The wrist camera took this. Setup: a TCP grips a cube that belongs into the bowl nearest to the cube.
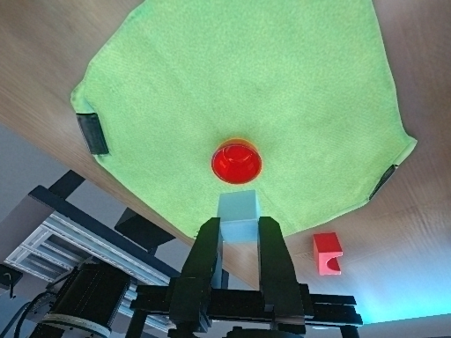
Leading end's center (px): (240, 202)
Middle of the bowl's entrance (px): (236, 165)
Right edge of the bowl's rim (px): (259, 167)
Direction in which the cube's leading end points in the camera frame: [0.08, -0.65, 0.75]
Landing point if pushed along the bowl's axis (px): (242, 158)
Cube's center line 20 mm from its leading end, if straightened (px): (239, 226)
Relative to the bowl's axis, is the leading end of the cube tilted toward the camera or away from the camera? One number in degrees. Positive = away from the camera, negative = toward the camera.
-4
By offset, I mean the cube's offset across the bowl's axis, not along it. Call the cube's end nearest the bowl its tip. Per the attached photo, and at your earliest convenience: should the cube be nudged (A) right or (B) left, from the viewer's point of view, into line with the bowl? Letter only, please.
B
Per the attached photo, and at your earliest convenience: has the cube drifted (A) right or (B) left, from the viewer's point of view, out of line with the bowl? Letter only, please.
A
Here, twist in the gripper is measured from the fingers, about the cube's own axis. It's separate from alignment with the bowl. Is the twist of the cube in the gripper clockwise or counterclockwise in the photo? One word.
counterclockwise
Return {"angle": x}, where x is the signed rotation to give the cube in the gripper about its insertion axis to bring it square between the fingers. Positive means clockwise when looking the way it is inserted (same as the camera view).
{"angle": 10}
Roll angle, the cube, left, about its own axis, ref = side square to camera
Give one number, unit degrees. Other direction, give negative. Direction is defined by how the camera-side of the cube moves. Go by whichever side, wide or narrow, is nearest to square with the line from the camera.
13
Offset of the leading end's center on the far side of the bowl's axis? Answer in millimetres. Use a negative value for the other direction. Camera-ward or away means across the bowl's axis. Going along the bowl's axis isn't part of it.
-8.4
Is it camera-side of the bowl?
Yes.
